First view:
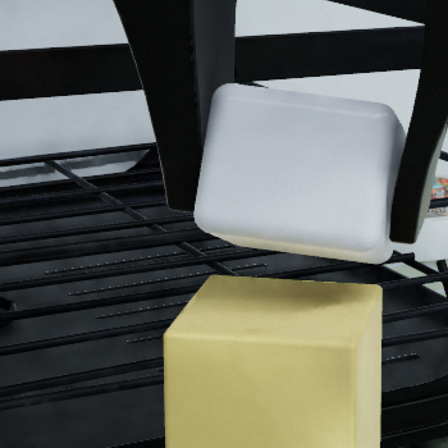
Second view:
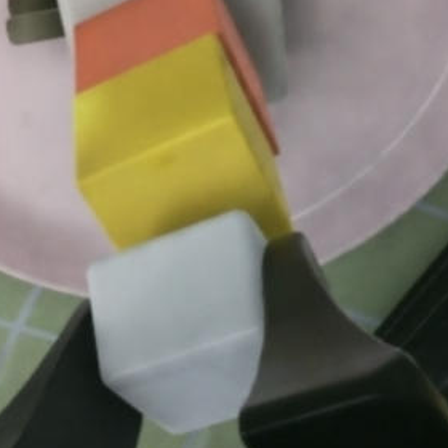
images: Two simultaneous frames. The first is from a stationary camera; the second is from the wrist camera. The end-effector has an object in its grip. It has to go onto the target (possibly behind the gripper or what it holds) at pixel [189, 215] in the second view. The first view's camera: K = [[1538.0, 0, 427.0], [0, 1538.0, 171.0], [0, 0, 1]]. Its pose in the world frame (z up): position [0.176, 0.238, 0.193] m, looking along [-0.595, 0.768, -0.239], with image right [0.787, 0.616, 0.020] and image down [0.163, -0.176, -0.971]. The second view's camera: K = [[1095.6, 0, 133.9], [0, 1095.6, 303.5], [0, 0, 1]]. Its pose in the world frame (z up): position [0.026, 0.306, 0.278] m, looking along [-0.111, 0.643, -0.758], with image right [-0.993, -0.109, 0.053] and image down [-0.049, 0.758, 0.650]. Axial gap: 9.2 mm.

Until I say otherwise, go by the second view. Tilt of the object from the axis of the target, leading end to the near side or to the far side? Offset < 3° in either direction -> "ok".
near side
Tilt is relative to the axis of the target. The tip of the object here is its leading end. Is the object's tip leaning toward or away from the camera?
It's leaning toward the camera.
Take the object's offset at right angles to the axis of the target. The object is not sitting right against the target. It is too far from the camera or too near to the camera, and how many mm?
Too far from the camera, by 6 mm.
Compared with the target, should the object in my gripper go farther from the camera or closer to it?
It should go closer to the camera.
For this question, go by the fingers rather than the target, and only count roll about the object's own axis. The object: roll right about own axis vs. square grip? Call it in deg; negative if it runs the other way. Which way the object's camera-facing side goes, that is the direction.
-0.1
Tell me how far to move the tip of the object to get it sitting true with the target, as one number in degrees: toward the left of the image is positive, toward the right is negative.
-1.7°
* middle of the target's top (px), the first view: (278, 305)
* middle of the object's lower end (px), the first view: (296, 249)
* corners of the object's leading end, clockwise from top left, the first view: (191, 229), (373, 253), (390, 266), (228, 245)
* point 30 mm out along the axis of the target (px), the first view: (277, 145)
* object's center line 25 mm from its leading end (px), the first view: (315, 116)
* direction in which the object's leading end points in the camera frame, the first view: [-0.13, 0.98, -0.12]
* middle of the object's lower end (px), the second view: (194, 267)
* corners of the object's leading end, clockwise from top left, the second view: (82, 258), (242, 201), (296, 276), (152, 323)
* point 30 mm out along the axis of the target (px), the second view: (204, 313)
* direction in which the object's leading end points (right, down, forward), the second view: [-0.14, -0.87, 0.47]
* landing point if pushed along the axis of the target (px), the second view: (189, 239)
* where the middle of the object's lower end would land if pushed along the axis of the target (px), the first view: (296, 296)
